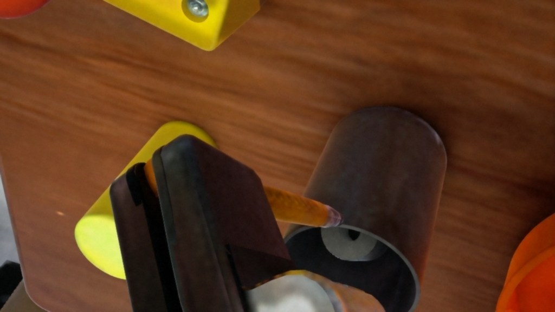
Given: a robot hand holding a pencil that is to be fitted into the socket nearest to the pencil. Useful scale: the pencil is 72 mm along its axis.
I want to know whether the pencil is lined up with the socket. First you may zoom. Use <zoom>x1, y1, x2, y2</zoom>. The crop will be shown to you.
<zoom>260, 120, 430, 290</zoom>
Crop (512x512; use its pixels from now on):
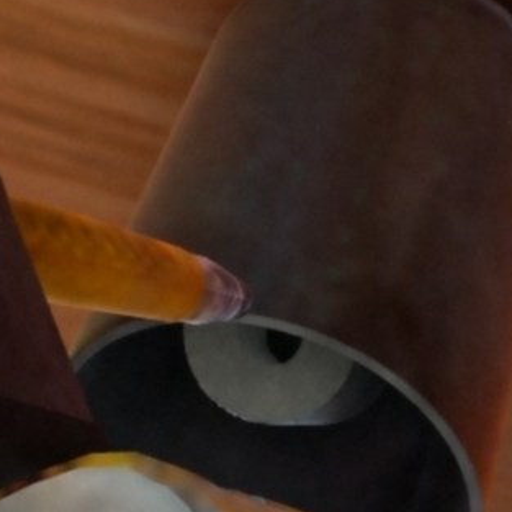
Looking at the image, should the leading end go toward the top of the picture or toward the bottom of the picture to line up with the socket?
down
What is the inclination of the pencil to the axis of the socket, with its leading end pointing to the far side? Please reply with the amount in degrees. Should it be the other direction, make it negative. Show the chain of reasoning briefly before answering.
If it were straight, the pencil would be seen about 18° from end-on
It's seen about 23° from end-on
Its back end leans 23 - 18 = 5° to the far side, so its leading end points to the near side
Answer: -5
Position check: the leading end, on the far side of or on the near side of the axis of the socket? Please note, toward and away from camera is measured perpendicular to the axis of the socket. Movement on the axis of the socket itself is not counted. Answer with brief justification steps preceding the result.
Leading end at x=234, y=299, socket at x=269, y=330
Gap along the axis ≈ 32.3 mm
Pushed straight in, it lands at x=330, y=319
Its miss has a component of 58.0 px to the near side
Scale that way ≈ 9.71 px/mm
Offset = 58.0 / 9.71 = 6.0 mm
Answer: near side
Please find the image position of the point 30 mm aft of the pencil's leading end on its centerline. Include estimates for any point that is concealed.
x=69, y=260
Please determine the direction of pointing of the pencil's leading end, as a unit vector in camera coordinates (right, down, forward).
[0.47, 0.18, 0.87]
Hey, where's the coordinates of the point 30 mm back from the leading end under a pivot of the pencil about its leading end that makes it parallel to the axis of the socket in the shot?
x=104, y=271
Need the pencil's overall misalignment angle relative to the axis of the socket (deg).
5°
